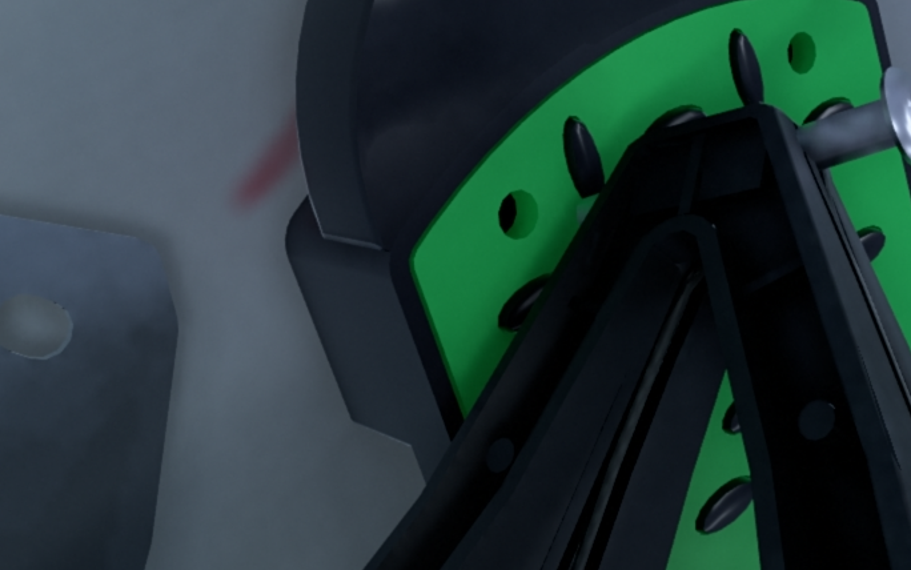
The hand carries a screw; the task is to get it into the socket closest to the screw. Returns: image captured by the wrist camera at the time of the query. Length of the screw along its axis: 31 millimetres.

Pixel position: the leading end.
(589, 220)

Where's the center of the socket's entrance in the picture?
(518, 215)

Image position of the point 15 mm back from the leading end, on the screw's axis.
(739, 171)

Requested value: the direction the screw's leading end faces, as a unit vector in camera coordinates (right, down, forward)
[-0.81, 0.28, 0.52]

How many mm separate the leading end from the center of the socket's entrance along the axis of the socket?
2.6 mm

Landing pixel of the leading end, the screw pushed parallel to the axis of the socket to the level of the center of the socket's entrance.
(570, 217)

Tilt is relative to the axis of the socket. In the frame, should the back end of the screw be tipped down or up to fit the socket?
down

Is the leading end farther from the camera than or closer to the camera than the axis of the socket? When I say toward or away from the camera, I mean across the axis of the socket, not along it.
farther

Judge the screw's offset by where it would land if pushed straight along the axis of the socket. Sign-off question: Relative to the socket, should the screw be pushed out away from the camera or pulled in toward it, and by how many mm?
In toward the camera, 5.7 mm

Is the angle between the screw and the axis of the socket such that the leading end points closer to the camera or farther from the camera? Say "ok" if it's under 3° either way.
closer
